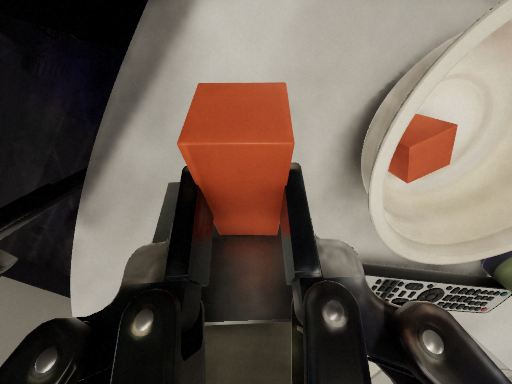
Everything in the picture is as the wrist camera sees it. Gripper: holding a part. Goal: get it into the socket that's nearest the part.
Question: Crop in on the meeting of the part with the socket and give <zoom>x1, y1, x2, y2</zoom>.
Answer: <zoom>140, 50, 370, 280</zoom>
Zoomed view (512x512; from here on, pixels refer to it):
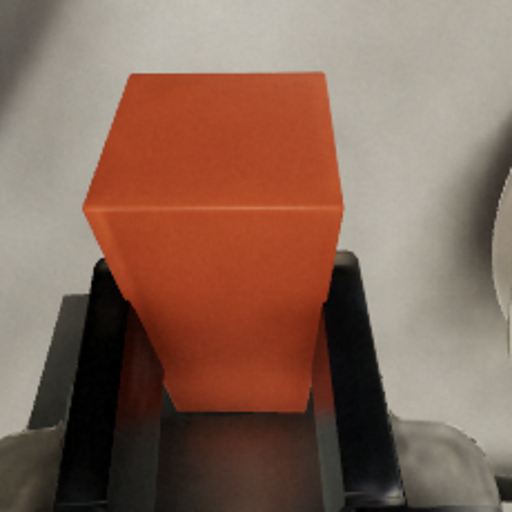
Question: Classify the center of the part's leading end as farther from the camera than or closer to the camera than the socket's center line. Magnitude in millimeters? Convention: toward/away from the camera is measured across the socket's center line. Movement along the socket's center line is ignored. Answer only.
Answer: Closer, 3.1 mm
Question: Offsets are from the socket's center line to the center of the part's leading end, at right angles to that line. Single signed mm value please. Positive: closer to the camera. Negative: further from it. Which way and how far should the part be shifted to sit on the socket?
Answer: -3.1
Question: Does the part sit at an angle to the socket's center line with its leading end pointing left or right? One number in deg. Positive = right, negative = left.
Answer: 0
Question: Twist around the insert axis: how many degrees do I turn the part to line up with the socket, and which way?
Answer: 3°, counterclockwise
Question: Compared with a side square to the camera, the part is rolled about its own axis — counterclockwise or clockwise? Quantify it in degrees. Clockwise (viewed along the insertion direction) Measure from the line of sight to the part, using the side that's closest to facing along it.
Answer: Clockwise, 7°
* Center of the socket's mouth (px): (191, 358)
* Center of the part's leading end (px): (243, 355)
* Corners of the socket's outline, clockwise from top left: (137, 310), (250, 306), (254, 414), (121, 419)
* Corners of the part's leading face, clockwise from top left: (189, 305), (301, 305), (306, 413), (175, 412)
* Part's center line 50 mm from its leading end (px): (227, 188)
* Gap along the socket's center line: 1.8 mm
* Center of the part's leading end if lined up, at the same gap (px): (190, 354)
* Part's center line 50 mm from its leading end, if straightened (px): (226, 187)
